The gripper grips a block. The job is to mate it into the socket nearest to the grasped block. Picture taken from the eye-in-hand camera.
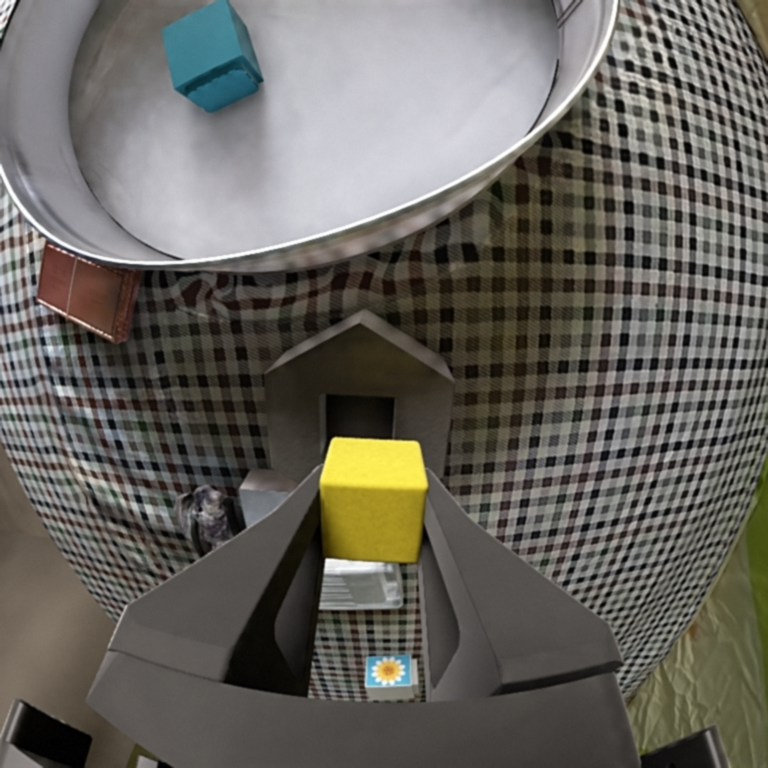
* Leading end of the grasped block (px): (374, 476)
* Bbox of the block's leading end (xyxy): [331, 435, 419, 511]
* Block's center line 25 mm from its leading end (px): (371, 522)
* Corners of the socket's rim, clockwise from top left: (319, 393), (396, 397), (392, 463), (320, 459)
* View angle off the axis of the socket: 27 degrees
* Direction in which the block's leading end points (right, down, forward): [0.01, -0.28, 0.96]
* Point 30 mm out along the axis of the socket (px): (350, 469)
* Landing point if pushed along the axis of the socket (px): (377, 428)
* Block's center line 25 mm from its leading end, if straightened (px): (371, 526)

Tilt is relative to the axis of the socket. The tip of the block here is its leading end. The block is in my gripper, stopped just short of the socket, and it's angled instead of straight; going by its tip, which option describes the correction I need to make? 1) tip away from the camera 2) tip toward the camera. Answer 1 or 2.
2

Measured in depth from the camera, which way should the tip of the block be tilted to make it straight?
Toward the camera

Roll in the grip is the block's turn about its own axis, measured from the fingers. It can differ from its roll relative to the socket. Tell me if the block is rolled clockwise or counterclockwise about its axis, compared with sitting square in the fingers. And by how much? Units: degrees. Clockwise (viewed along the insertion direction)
Clockwise, 1 degree

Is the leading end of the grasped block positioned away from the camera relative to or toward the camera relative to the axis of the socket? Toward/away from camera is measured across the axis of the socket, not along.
Toward

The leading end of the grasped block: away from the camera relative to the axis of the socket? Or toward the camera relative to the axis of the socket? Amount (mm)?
Toward, 2 mm
